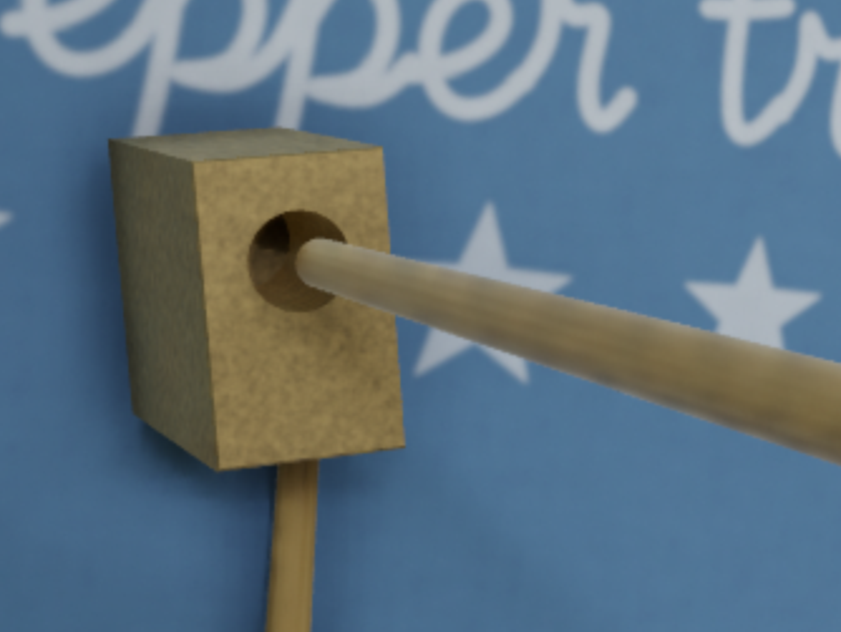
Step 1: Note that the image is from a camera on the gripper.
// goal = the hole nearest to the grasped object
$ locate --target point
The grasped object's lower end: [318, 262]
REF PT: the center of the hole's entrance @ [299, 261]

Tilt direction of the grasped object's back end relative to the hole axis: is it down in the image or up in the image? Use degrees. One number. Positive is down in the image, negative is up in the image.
0
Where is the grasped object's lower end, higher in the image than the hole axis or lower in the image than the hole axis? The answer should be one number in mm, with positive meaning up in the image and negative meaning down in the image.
1.2
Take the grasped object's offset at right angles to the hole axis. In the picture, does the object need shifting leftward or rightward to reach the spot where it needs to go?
It needs shifting rightward.
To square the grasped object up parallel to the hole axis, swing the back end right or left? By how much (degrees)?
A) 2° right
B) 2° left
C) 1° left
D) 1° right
B
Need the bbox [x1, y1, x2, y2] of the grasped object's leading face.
[293, 237, 342, 287]
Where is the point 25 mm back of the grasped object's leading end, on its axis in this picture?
[412, 289]
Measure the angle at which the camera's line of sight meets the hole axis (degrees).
15
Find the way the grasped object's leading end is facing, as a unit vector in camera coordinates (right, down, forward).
[-0.51, -0.11, 0.85]
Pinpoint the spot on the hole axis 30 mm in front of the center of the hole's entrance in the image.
[392, 294]
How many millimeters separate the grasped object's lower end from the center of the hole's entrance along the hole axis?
Hard to tell from nearly end-on: roughly 1 to 28 mm. A look from the side would settle it.
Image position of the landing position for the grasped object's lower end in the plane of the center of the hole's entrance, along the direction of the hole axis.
[280, 249]
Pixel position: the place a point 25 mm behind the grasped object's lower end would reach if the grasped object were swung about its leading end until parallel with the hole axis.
[400, 291]
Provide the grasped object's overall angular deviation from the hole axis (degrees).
2
